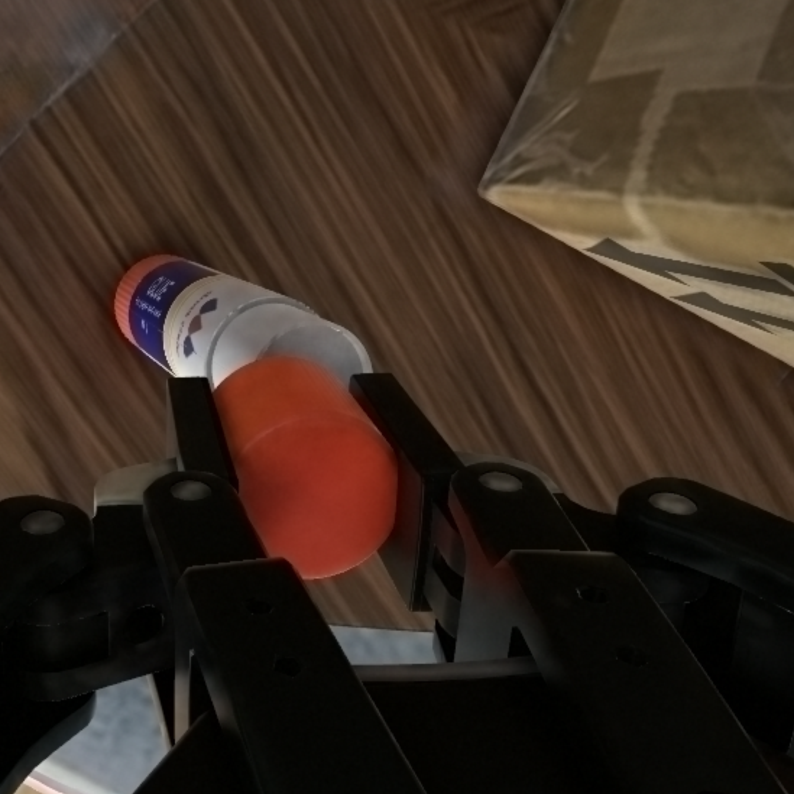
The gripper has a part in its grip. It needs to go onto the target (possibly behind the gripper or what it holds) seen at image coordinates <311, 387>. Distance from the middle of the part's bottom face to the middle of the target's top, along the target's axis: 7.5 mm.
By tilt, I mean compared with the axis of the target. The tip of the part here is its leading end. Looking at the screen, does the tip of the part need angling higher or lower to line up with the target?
Lower
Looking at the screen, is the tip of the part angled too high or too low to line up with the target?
Too high
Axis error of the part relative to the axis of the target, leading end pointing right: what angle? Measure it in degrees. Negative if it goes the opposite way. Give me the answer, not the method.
10
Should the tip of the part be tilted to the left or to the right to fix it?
The tip should be tilted to the left.
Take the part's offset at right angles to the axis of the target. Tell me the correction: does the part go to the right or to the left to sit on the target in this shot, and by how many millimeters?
To the right, 9.1 millimeters
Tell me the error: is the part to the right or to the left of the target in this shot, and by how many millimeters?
To the left, 9.1 millimeters
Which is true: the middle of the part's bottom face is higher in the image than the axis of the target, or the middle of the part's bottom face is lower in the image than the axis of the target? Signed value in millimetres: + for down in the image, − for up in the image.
5.5
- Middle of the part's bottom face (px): (277, 432)
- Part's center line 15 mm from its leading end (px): (297, 469)
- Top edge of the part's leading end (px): (281, 355)
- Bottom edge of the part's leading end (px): (273, 505)
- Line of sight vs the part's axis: 25 deg
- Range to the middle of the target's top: 18.0 cm
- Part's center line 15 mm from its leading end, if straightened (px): (314, 458)
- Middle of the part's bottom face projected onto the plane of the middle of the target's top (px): (261, 420)
